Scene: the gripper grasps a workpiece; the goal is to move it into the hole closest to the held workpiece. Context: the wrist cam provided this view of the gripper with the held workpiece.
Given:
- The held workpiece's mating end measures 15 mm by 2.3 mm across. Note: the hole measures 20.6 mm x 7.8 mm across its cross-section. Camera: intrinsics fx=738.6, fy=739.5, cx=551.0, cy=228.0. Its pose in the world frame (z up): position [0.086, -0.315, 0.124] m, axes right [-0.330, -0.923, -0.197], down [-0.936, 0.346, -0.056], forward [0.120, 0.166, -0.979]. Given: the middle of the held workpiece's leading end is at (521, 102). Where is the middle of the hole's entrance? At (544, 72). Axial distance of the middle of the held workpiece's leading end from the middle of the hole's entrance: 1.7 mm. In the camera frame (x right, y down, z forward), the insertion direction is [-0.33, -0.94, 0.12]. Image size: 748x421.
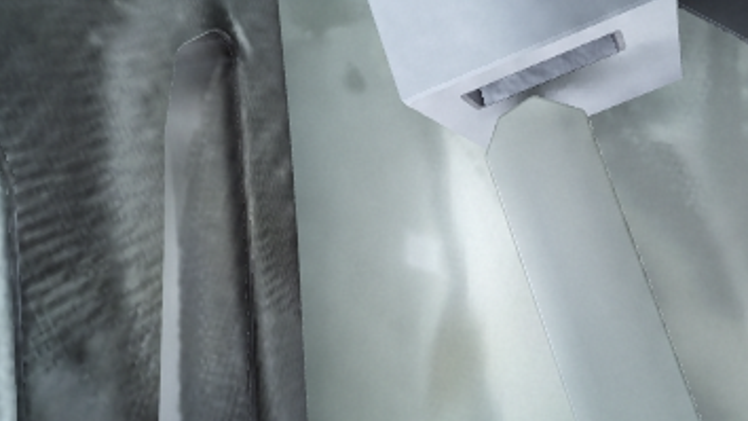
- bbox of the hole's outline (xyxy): [464, 32, 621, 107]
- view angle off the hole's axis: 72°
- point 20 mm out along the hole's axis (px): (595, 214)

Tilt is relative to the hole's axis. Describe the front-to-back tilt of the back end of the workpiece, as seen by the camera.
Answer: Leaning toward the camera

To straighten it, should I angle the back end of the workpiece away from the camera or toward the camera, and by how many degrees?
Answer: Away from the camera, 2 degrees
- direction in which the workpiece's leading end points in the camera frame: [-0.32, -0.93, 0.15]

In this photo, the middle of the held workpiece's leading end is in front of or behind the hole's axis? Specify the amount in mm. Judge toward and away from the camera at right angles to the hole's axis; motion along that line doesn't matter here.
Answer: behind, 3.6 mm

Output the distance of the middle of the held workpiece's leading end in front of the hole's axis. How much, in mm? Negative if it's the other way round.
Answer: -3.6

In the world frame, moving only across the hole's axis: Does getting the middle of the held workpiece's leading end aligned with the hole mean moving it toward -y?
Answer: yes
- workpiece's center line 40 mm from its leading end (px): (620, 385)
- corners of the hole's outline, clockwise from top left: (464, 94), (614, 32), (621, 50), (482, 107)

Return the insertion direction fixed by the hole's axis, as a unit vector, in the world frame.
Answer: [1.00, 0.00, 0.00]

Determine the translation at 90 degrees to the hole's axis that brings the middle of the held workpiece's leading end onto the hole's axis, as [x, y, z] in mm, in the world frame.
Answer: [0.0, -4.7, 3.1]

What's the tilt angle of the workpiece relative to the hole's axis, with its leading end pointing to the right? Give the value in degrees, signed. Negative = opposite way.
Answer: 0
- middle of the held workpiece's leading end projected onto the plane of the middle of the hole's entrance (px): (517, 91)

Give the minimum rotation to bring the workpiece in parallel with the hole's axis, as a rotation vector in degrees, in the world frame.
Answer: [0, -2, 0]
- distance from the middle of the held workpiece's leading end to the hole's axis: 5.6 mm
